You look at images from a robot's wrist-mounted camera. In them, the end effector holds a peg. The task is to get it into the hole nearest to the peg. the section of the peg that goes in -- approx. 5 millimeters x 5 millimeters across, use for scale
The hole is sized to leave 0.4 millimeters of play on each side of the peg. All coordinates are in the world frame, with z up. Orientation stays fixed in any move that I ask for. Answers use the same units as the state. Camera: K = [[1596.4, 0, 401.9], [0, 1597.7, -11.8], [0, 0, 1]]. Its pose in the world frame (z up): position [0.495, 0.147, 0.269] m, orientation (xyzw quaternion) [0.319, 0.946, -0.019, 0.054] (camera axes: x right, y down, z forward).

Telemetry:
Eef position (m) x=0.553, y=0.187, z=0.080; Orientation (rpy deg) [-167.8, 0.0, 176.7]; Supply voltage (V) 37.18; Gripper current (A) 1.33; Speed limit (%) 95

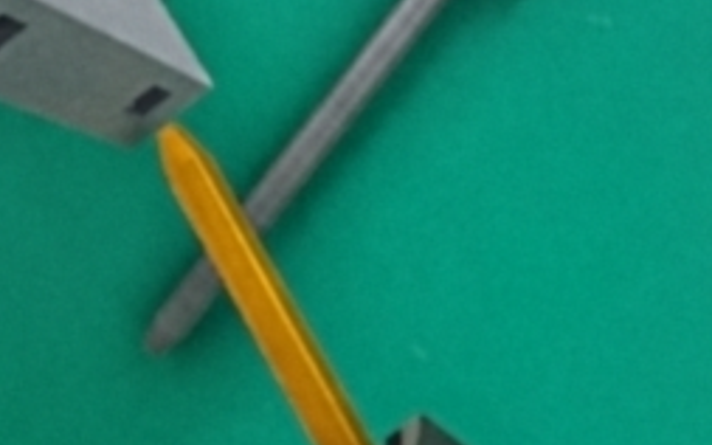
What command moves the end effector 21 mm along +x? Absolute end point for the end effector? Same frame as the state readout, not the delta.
x=0.574, y=0.187, z=0.080
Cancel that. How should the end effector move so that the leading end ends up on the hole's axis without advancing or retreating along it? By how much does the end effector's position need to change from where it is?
x=0.000, y=0.000, z=0.000
